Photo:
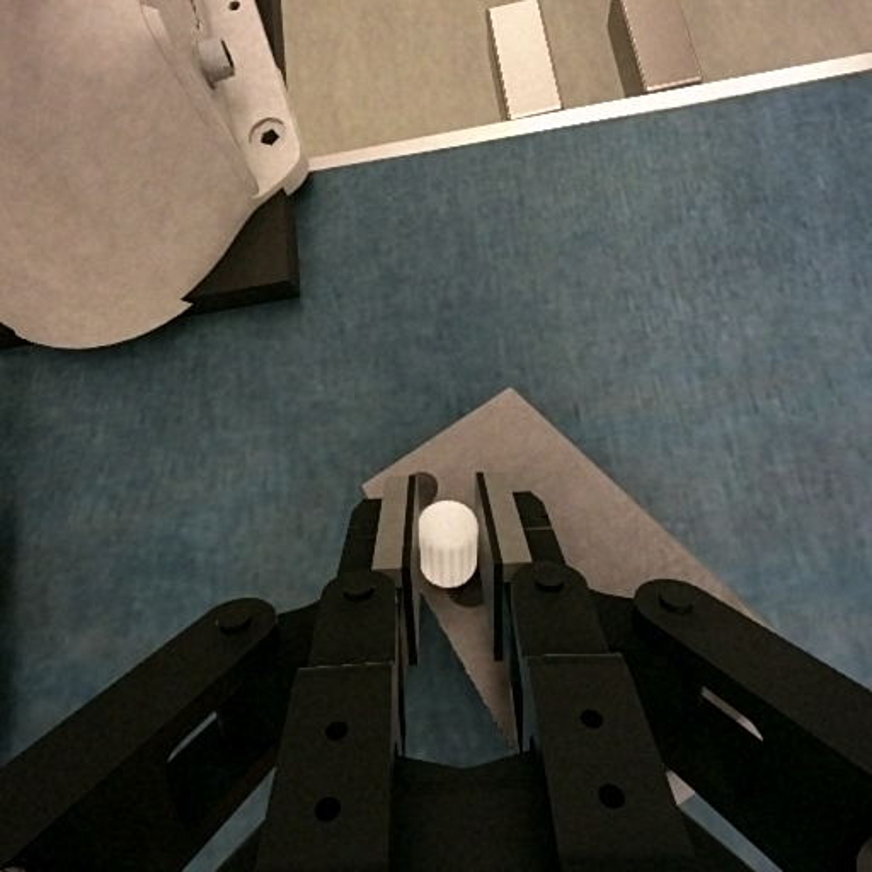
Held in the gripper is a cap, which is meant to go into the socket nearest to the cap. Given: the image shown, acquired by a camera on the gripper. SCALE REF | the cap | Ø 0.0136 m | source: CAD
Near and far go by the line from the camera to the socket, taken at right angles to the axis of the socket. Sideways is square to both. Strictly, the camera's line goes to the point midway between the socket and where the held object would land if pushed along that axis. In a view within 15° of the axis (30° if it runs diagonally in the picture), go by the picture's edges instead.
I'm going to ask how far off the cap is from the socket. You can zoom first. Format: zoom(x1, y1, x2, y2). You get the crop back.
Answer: zoom(350, 460, 530, 640)
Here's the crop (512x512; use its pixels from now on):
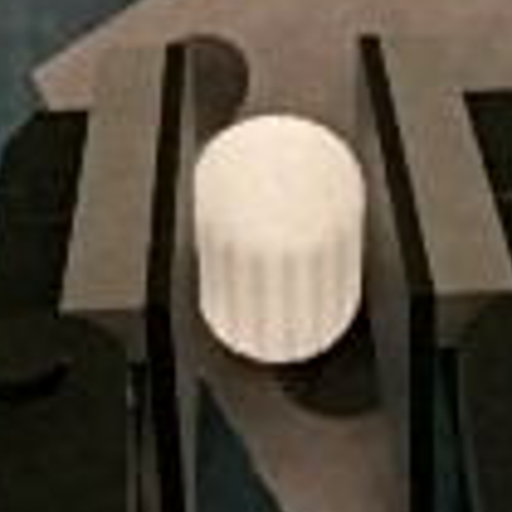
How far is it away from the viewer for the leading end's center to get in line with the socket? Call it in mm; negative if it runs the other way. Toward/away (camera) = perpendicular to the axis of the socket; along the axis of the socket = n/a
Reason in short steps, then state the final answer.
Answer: Leading end at (279, 297), socket at (350, 339)
Gap along the axis ≈ 4.3 mm
Pushed straight in, it lands at (296, 321)
Its miss has a component of 45.6 px away from the viewer
Scale that way ≈ 9.66 px/mm
Offset = 45.6 / 9.66 = 4.7 mm
Answer: -4.7
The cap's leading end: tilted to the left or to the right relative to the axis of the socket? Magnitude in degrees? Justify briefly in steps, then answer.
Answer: Leading end at (279, 297)
10 mm back along its center line: (277, 234)
If it were straight, that would be at (237, 237)
The difference has a component of 35.2 px to the right
At about 12.25 px/mm, that's 35.2 / 12.25 = 2.9 mm
Its tail end leans asin(2.9 / 10) = 17° that way, so its leading end points to the left
Answer: Left, 17°
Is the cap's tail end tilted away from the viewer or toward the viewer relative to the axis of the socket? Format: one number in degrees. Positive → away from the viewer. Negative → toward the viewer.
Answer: -10
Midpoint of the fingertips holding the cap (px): (279, 185)
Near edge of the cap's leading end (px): (316, 360)
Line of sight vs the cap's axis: 30°
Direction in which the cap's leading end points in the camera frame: [0.03, 0.67, 0.74]
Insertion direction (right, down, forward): [0.36, 0.64, 0.68]
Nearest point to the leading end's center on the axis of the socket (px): (334, 315)
